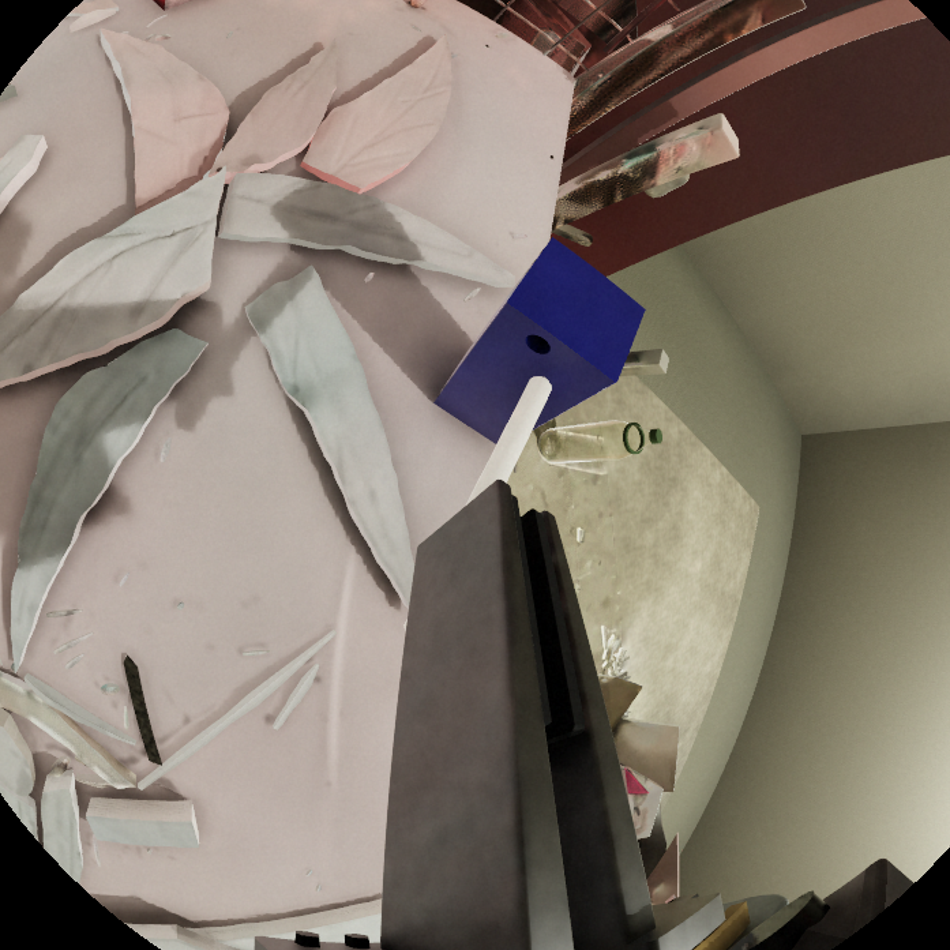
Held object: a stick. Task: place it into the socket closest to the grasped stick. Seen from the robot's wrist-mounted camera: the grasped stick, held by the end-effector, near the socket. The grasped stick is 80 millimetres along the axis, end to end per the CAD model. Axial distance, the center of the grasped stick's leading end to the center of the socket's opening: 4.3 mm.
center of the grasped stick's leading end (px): [542, 380]
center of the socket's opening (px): [537, 344]
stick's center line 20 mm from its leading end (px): [514, 437]
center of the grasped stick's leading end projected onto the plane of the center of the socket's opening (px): [548, 369]

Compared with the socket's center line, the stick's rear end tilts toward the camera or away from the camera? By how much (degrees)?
3.0 degrees away

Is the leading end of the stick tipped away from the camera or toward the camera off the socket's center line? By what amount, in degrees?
3.0 degrees toward

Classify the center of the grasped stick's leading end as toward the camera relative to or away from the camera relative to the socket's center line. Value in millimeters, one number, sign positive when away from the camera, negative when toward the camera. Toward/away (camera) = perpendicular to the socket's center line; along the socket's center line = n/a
9

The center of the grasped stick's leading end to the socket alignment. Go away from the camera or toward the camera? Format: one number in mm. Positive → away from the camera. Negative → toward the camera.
-9

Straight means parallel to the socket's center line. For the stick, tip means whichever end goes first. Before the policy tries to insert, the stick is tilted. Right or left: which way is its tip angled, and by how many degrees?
Left, 1.7 degrees

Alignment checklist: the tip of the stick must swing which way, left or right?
right
